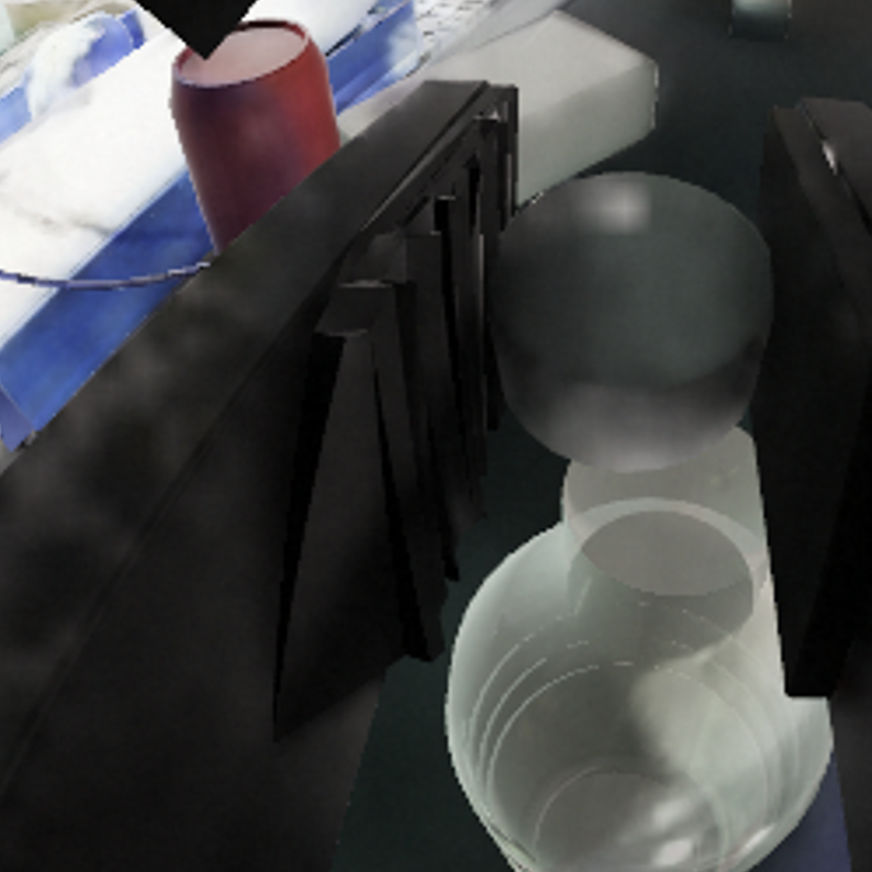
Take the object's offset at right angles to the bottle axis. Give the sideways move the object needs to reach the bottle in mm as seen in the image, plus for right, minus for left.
+6 mm

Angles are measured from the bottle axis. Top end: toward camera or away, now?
toward

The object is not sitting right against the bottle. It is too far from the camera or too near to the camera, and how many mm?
Too far from the camera, by 9 mm.

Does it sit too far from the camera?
Yes.
